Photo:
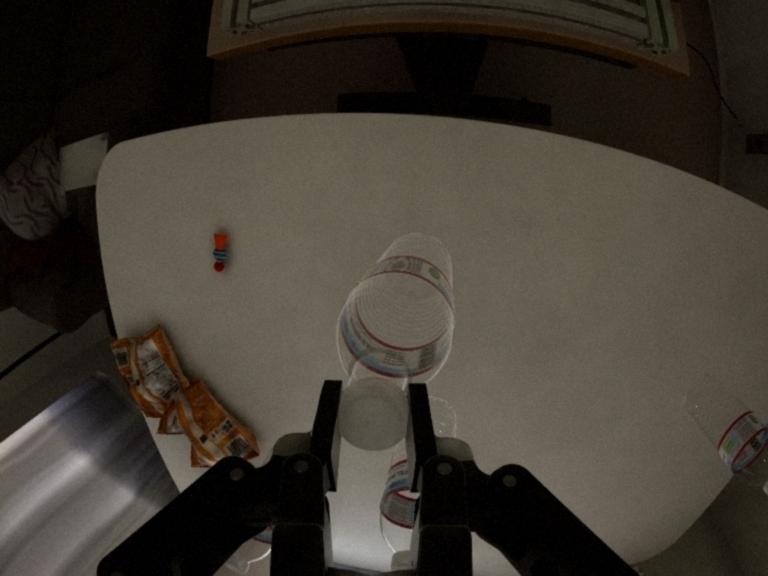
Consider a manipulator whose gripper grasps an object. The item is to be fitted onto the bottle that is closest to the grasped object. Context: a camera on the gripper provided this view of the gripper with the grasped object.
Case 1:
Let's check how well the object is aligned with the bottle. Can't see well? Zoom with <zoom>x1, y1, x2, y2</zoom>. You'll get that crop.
<zoom>310, 350, 450, 490</zoom>
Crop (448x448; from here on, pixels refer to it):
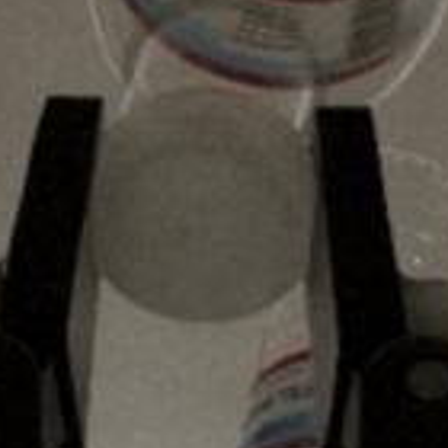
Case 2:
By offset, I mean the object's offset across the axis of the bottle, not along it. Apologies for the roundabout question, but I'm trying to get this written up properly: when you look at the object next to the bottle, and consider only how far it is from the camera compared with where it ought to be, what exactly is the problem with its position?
It's too far from the camera
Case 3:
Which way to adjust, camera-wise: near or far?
Near.
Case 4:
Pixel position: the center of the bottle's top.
[208, 130]
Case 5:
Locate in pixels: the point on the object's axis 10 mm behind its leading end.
[203, 227]
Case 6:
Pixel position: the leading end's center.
[203, 189]
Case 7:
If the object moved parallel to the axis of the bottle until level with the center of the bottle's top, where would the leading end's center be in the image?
[210, 167]
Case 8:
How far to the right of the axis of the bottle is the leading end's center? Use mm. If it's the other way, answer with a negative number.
2
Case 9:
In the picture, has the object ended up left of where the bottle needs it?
No
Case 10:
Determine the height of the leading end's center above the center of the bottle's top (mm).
4 mm
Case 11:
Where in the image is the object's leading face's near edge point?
[231, 87]
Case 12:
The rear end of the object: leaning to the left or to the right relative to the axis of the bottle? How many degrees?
right, 7.2 degrees
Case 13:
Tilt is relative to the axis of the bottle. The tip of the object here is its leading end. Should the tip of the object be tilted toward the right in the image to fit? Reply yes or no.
yes
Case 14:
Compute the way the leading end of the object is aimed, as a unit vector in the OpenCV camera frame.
[-0.03, -0.11, 0.99]
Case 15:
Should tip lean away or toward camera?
toward
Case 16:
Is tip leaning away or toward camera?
away
